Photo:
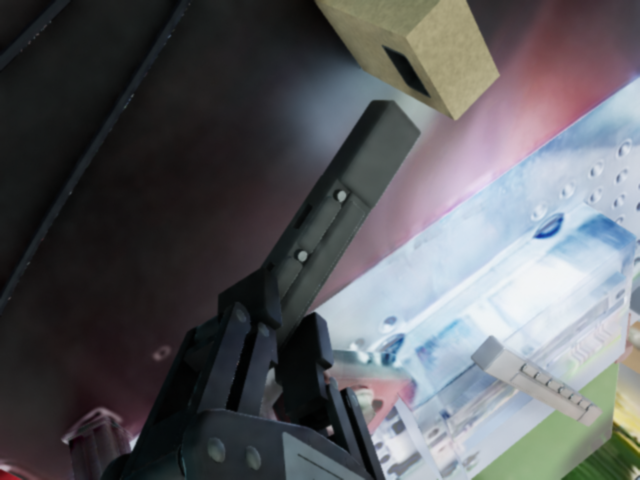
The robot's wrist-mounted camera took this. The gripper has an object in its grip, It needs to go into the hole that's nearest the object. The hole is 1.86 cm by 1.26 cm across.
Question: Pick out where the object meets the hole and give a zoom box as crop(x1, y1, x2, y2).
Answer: crop(210, 10, 560, 360)
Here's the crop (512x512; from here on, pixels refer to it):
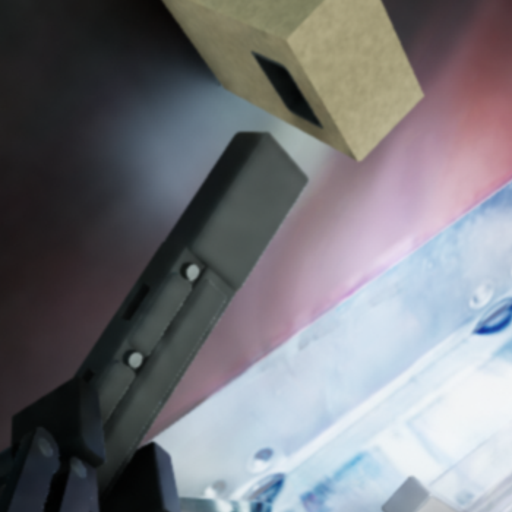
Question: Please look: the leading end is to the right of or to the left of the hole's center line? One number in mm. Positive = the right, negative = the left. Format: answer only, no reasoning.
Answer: 8.1
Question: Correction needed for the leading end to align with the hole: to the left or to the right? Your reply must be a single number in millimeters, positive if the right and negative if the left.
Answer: -8.1
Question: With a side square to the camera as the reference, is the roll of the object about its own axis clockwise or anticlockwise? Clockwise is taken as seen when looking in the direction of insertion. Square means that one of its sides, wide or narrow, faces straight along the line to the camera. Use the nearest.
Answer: Clockwise
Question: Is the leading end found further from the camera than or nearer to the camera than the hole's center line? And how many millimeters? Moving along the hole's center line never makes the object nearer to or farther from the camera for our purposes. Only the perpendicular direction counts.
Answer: Further, 4.0 mm
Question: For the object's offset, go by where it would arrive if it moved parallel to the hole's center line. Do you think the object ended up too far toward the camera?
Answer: No
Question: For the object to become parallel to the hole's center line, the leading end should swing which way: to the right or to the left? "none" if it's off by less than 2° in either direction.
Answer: Right
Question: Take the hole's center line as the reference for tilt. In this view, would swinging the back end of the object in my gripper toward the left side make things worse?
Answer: No
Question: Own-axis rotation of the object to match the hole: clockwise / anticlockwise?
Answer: Clockwise
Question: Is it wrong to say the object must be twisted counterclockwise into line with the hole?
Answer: Yes
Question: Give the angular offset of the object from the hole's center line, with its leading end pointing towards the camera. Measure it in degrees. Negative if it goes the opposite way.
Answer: -13
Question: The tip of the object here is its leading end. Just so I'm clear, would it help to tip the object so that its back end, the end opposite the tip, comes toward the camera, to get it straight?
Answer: No
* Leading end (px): [274, 154]
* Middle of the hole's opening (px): [287, 90]
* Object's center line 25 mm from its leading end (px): [218, 240]
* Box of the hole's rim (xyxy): [253, 53, 320, 126]
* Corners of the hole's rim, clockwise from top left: [253, 53], [286, 68], [320, 126], [288, 109]
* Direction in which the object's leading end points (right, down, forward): [0.54, -0.83, 0.14]
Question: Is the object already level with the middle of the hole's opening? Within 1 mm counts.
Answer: No
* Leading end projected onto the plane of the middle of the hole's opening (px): [308, 118]
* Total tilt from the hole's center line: 16°
